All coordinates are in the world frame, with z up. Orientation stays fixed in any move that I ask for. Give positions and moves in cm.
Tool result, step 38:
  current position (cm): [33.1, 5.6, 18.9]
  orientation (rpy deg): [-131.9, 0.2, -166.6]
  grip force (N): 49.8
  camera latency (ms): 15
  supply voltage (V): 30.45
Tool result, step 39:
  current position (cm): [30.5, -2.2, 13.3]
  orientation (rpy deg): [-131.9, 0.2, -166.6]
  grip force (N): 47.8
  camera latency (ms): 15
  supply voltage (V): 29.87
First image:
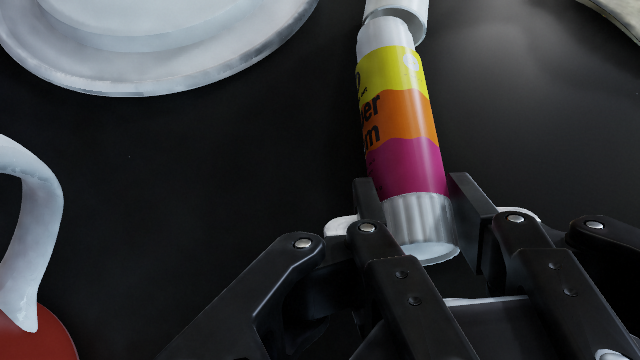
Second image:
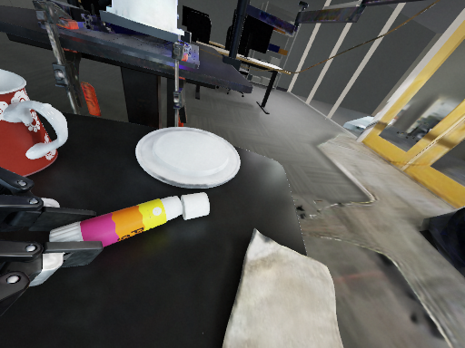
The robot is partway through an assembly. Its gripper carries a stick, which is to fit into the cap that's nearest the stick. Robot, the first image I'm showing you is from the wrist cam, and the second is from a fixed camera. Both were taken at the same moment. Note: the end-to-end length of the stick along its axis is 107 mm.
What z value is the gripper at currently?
13.3

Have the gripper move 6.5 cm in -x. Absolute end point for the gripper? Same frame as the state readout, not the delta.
[24.0, -2.2, 13.3]
